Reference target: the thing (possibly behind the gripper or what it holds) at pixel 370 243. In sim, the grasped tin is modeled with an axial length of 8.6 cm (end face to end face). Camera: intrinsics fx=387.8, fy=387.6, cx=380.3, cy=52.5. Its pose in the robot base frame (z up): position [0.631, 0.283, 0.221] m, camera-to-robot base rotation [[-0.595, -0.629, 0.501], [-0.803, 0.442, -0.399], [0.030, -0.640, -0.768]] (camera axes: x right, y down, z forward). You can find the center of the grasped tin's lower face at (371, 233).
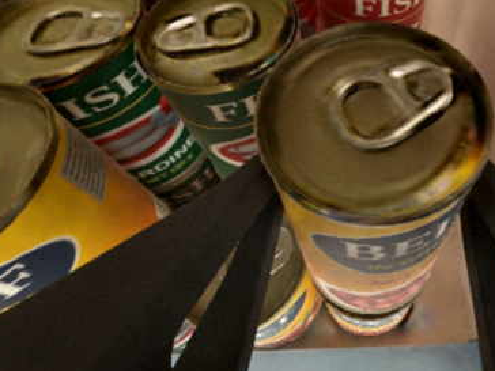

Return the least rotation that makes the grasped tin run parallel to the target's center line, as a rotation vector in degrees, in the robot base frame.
[-2, -3, 0]

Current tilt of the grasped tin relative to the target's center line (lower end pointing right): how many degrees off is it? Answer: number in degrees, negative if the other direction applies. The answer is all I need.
-0.1

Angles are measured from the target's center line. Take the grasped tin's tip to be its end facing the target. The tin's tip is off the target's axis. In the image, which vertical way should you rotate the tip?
Up

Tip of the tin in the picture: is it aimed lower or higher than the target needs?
lower

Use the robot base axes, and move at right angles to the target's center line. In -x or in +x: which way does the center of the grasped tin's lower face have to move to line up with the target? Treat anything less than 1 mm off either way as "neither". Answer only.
neither

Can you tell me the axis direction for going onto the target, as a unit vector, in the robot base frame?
[0.00, 0.00, -1.00]

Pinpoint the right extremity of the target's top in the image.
(434, 243)

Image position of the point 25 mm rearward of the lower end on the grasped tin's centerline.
(371, 207)

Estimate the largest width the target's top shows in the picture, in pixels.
140

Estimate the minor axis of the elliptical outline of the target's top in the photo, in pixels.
127

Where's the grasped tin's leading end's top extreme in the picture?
(371, 169)

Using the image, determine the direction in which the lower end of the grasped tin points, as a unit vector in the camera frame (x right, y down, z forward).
[-0.03, 0.68, 0.73]

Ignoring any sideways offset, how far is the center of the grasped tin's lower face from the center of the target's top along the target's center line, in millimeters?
Unclear when looking along the axis: about 10 to 29 mm. A look from the side would settle it.

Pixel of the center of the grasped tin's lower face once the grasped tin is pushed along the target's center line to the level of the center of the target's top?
(370, 242)

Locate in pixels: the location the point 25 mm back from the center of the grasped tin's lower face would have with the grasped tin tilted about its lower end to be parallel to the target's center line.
(371, 212)
